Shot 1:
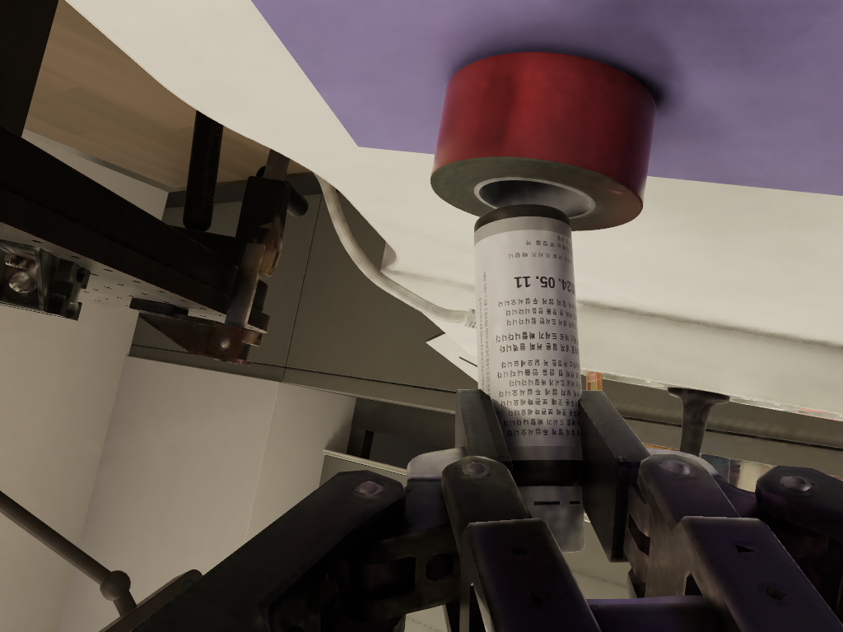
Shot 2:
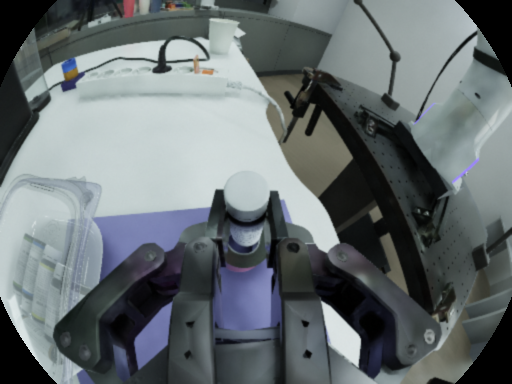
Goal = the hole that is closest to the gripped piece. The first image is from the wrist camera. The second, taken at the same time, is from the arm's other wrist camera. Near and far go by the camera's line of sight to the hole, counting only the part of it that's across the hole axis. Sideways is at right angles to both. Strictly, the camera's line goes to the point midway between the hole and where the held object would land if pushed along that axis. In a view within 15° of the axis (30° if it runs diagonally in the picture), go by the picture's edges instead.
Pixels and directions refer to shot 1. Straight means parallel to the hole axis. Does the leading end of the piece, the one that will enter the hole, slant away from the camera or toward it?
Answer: away

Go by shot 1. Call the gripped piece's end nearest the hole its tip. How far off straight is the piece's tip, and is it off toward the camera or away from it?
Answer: 5°, away from the camera

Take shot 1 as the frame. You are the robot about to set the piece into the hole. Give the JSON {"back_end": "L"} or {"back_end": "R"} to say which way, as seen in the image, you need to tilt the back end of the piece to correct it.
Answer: {"back_end": "L"}

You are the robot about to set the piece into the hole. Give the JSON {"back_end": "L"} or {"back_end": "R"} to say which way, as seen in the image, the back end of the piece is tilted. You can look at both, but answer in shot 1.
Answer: {"back_end": "R"}

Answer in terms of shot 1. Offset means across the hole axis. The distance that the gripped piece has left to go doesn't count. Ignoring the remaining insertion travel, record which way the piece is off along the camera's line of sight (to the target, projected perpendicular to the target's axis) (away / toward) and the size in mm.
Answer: Away, 2.5 mm

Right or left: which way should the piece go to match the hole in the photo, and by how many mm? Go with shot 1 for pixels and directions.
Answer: Right, 2.2 mm

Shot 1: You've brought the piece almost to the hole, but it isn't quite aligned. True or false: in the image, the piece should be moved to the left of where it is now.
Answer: False

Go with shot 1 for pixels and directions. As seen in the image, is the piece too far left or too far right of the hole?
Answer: Too far left
